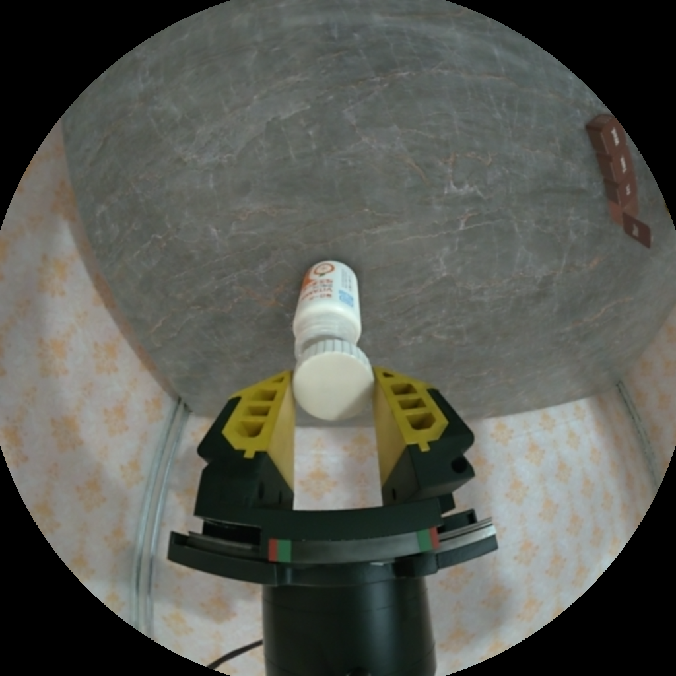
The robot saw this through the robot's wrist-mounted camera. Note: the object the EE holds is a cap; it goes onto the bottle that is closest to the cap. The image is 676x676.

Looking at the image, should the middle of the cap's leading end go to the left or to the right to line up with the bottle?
Left
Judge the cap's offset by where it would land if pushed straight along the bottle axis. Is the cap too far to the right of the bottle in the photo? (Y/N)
Y
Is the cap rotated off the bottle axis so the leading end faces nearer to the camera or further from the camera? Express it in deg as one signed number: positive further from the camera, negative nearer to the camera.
24.0
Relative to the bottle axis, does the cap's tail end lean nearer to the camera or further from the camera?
Nearer
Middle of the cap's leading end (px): (333, 374)
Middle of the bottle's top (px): (325, 356)
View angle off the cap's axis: 29.5 degrees
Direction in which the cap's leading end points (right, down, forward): [-0.01, -0.36, 0.93]
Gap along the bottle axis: 12.7 mm
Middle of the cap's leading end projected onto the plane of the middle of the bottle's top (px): (333, 357)
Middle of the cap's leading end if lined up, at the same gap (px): (324, 373)
